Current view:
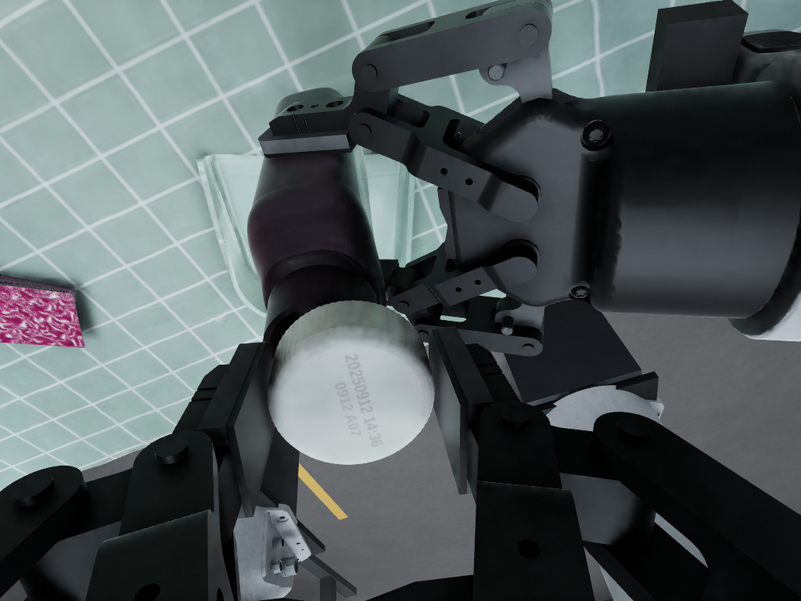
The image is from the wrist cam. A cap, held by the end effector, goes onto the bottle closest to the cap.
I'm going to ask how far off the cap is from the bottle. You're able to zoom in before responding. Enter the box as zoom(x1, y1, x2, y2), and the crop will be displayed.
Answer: zoom(200, 180, 540, 520)
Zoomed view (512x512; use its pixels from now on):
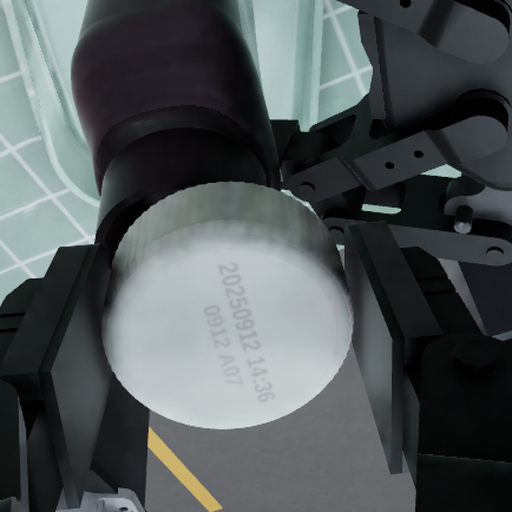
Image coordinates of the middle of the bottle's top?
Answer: (185, 250)
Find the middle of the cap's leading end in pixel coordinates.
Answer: (228, 283)
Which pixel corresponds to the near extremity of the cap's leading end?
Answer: (228, 179)
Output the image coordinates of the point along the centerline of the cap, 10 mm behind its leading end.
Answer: (229, 317)
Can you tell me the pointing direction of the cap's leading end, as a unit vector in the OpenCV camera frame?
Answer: [-0.11, -0.44, 0.89]
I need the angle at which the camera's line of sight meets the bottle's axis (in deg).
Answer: 44 deg
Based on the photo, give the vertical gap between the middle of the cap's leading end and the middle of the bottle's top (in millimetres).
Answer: 12.9 mm
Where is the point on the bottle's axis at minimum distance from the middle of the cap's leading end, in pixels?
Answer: (185, 300)
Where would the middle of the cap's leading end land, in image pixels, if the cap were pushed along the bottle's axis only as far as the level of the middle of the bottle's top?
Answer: (225, 234)
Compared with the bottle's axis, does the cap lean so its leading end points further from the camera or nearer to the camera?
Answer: Further
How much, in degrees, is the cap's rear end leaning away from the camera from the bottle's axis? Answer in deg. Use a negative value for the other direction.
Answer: -13
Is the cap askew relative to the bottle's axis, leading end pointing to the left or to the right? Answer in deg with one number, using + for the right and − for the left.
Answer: 1
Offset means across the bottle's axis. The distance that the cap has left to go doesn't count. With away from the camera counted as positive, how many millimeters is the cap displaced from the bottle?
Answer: -4.1 mm
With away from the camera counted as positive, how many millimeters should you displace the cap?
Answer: 4.1 mm
